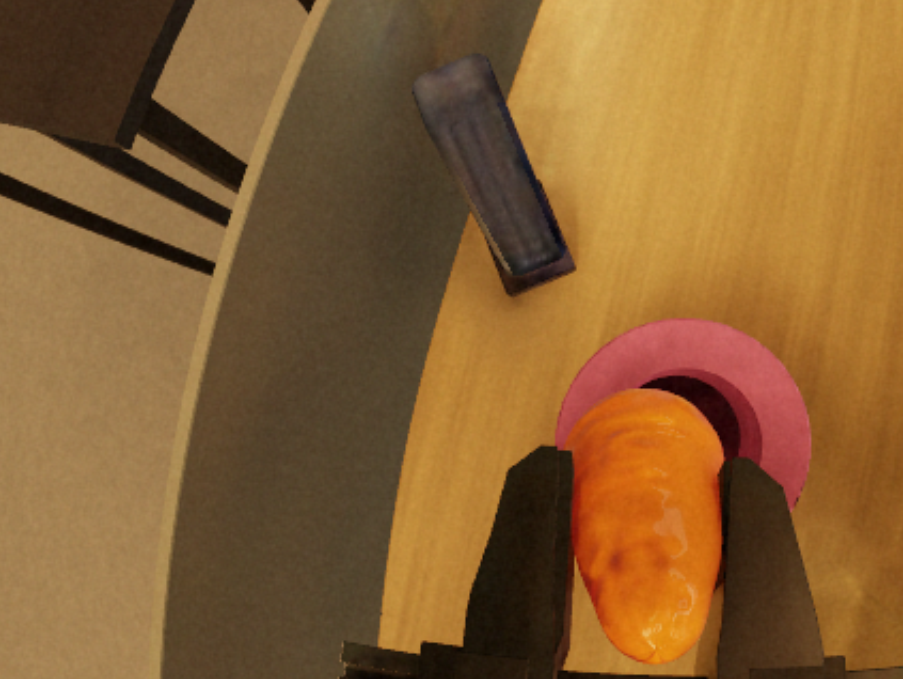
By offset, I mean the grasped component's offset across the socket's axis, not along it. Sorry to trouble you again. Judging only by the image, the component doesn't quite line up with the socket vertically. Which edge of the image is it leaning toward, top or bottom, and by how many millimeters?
Bottom, 0.9 mm

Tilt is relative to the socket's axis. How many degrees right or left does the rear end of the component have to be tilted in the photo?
2° left.

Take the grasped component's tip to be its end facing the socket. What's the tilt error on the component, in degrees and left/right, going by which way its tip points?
2° left

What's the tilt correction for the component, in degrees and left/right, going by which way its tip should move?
2° right

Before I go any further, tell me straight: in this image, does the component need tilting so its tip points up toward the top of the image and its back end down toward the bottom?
No

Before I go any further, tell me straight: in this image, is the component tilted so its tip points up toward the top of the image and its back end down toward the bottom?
Yes

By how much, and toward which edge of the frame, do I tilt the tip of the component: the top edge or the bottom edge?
25° toward the bottom edge

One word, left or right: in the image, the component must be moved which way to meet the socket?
right

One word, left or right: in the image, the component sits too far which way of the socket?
left
